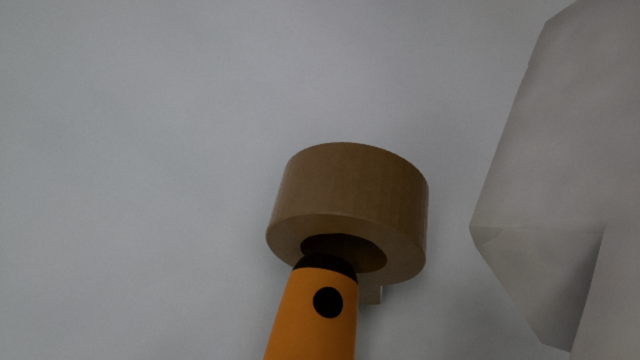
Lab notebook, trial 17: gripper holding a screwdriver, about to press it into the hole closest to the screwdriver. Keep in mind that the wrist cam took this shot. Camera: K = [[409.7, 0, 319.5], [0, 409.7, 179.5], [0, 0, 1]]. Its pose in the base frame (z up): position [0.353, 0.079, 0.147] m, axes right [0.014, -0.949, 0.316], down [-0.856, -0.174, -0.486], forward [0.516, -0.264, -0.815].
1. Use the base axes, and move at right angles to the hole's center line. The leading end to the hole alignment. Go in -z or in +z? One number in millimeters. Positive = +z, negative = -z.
6.9

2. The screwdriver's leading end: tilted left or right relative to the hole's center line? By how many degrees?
0°

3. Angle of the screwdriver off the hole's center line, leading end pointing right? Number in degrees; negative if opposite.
0

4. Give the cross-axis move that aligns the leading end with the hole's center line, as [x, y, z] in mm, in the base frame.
[-0.5, -2.6, 6.9]

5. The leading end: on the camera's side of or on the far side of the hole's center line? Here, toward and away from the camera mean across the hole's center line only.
Far side

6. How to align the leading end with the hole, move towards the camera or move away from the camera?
Towards

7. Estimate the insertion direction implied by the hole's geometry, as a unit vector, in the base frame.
[0.98, -0.18, 0.00]

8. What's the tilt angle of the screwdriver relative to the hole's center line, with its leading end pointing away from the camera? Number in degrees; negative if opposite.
0

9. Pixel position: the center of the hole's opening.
[343, 254]

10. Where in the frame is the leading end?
[327, 263]

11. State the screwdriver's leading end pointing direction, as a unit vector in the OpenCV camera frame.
[0.19, -0.81, 0.55]

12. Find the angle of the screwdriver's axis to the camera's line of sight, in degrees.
68

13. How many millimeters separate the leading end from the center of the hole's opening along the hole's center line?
1.5 mm

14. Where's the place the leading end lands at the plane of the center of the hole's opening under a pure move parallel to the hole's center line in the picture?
[328, 259]

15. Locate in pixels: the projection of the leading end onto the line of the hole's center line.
[342, 259]

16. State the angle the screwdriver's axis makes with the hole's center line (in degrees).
0
